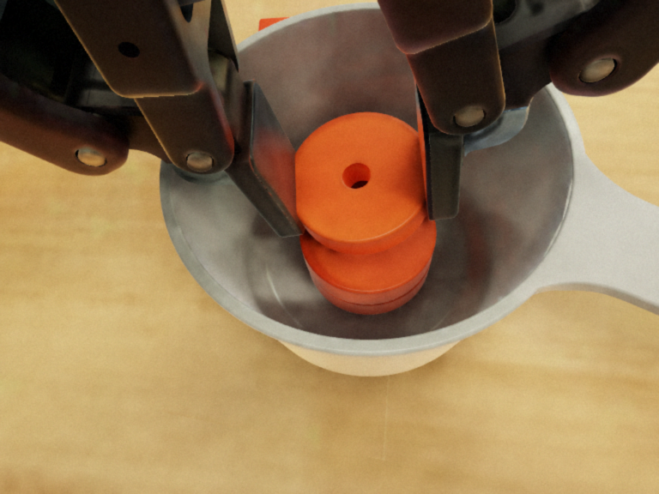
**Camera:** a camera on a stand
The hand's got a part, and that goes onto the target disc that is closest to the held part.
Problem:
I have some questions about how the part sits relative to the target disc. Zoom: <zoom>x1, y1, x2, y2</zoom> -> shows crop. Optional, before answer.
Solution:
<zoom>190, 20, 500, 330</zoom>
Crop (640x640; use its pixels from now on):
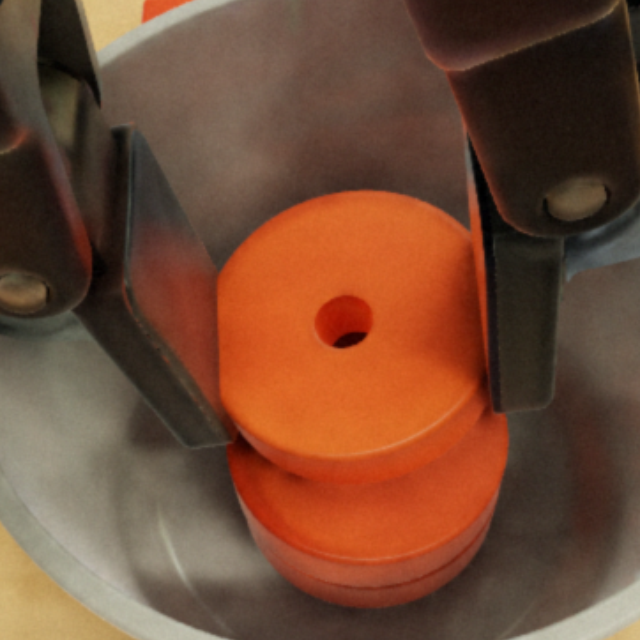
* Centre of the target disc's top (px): (365, 430)
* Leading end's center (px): (358, 353)
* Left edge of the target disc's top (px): (224, 432)
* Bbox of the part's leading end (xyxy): [221, 231, 502, 486]
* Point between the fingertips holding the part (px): (358, 365)
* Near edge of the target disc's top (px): (368, 565)
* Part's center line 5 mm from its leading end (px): (352, 335)
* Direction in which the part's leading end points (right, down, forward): [0.22, 0.34, 0.92]
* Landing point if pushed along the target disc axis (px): (358, 370)

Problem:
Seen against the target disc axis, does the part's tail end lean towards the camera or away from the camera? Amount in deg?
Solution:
Towards, 5°

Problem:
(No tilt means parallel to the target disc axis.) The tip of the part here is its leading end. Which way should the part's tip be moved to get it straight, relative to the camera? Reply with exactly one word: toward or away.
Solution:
toward

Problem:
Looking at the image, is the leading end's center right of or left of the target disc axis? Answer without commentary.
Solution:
Left

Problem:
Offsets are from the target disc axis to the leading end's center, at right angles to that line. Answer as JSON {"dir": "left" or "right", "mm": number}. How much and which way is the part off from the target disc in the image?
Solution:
{"dir": "left", "mm": 0.8}

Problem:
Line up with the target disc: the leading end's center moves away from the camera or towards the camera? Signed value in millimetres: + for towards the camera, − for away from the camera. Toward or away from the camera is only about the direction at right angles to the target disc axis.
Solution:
9.2

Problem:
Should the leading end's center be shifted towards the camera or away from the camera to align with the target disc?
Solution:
Towards

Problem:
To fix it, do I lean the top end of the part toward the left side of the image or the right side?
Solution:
Right side

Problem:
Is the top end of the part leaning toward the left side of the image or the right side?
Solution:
Left side
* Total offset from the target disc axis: 9.2 mm
